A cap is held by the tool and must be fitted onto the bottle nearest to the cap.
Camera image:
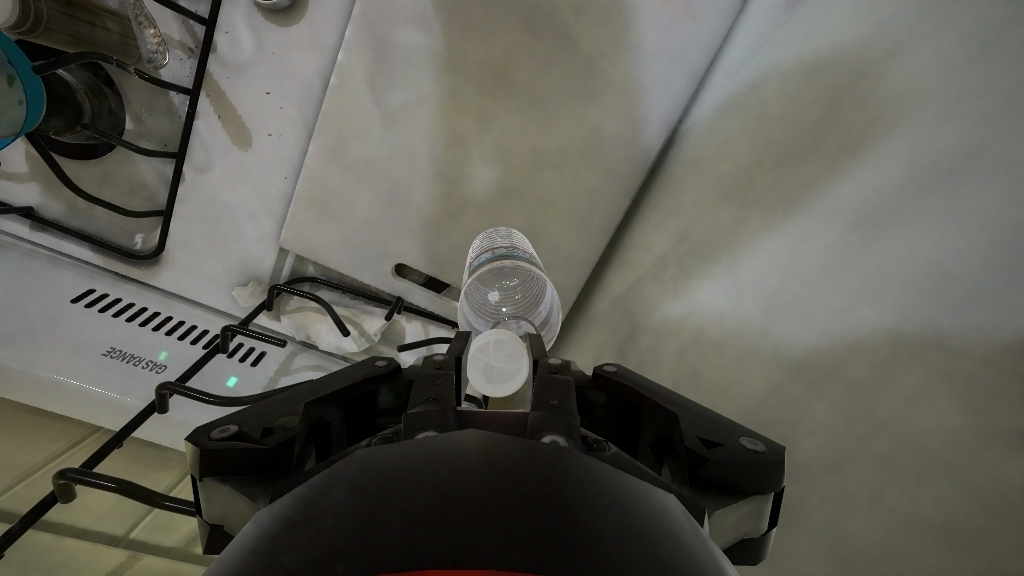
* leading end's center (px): (497, 359)
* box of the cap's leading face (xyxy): [466, 328, 527, 388]
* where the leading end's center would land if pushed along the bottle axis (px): (496, 342)
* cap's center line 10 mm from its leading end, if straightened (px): (498, 370)
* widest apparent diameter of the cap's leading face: 62 px
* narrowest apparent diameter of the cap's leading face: 59 px
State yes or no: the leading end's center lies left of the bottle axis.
yes
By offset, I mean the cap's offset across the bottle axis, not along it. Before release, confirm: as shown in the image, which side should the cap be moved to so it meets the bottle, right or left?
Right
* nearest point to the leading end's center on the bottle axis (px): (516, 358)
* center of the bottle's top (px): (514, 342)
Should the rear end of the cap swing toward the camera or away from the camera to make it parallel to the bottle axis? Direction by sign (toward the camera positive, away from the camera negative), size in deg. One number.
-12
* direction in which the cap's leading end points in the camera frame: [-0.05, -0.11, 0.99]
